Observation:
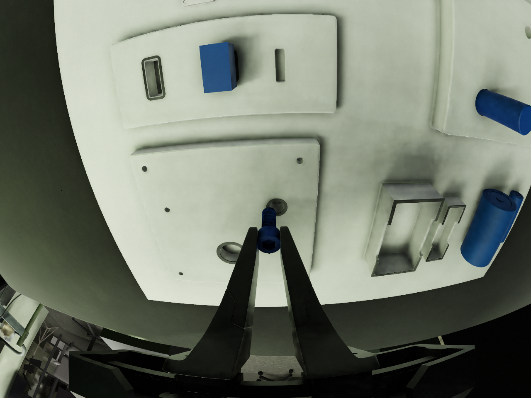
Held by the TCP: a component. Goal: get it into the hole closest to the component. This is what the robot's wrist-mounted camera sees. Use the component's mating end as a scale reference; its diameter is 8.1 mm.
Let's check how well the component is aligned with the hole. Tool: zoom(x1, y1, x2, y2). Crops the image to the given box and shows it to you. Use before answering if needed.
zoom(230, 180, 330, 280)
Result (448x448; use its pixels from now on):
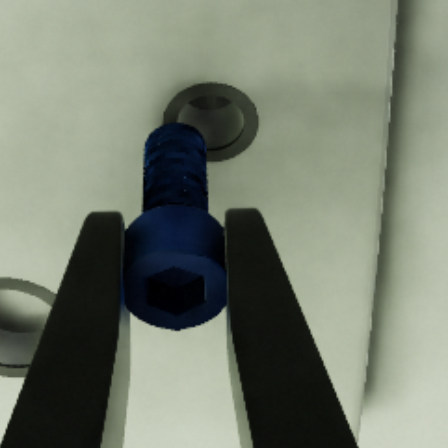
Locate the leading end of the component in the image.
(175, 145)
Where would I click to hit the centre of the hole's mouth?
(210, 123)
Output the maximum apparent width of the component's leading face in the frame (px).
62 px
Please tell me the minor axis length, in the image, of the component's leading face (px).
50 px
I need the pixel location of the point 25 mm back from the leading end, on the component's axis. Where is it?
(175, 271)
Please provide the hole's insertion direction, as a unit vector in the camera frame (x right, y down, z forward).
[0.02, -0.53, 0.85]
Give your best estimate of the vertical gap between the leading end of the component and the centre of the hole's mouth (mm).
1 mm
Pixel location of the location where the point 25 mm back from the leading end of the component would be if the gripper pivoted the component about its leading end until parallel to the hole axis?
(172, 271)
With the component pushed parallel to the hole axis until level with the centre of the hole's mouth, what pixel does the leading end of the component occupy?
(175, 139)
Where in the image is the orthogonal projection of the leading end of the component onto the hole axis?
(210, 129)
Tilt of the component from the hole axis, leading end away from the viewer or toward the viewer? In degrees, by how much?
0°
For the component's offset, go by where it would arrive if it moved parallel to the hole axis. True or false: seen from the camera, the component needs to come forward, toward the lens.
True
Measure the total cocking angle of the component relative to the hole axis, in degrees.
1°
